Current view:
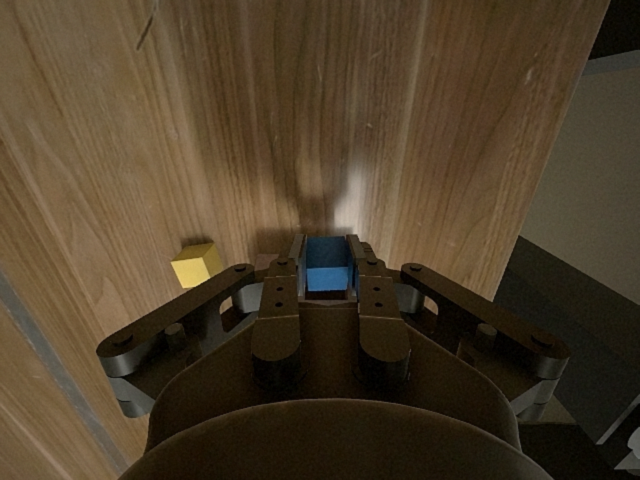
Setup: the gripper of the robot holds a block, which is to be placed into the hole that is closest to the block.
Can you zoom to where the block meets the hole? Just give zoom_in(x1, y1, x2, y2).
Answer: zoom_in(270, 240, 370, 340)
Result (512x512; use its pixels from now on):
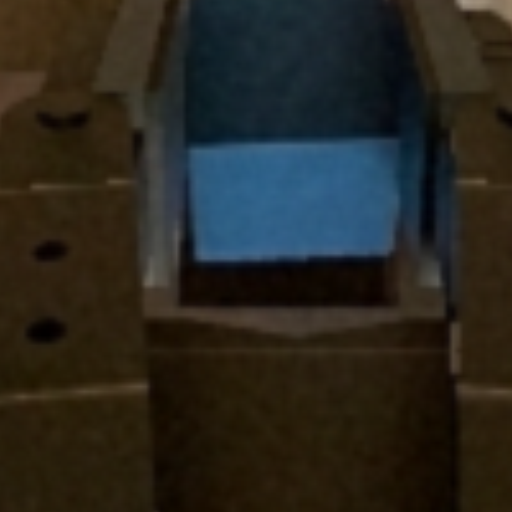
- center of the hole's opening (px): [283, 208]
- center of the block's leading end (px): [288, 176]
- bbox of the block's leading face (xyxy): [194, 98, 392, 263]
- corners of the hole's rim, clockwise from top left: [178, 119], [384, 119], [399, 308], [169, 308]
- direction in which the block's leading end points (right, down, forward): [0.01, 0.67, 0.74]
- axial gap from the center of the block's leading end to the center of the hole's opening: 3.0 mm
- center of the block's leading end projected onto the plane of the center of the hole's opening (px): [288, 189]
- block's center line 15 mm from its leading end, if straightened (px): [291, 111]
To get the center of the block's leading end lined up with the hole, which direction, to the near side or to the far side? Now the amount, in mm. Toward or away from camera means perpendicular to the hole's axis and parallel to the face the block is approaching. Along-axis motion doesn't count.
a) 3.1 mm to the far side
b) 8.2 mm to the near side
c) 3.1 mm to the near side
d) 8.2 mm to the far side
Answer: c
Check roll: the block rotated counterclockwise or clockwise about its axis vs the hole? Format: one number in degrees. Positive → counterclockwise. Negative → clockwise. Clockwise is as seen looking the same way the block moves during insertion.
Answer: 2
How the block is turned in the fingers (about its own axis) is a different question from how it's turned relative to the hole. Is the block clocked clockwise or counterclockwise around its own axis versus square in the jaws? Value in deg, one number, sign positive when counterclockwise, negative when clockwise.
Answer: 3
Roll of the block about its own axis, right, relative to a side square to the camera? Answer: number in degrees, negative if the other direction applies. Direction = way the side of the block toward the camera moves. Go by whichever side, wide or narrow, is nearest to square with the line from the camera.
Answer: 4
